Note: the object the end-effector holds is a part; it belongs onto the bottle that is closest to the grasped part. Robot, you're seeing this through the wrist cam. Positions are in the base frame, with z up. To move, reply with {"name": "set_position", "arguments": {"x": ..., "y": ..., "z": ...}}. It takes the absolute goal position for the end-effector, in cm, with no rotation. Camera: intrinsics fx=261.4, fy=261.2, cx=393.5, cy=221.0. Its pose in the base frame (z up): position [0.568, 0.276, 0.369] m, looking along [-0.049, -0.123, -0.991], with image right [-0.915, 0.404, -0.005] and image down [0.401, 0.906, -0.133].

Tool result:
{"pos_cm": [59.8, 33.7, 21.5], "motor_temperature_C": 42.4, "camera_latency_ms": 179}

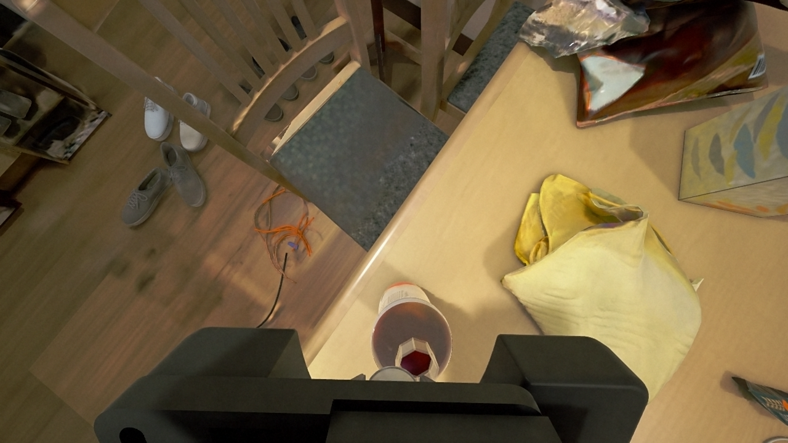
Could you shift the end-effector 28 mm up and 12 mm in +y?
{"name": "set_position", "arguments": {"x": 59.8, "y": 34.9, "z": 24.3}}
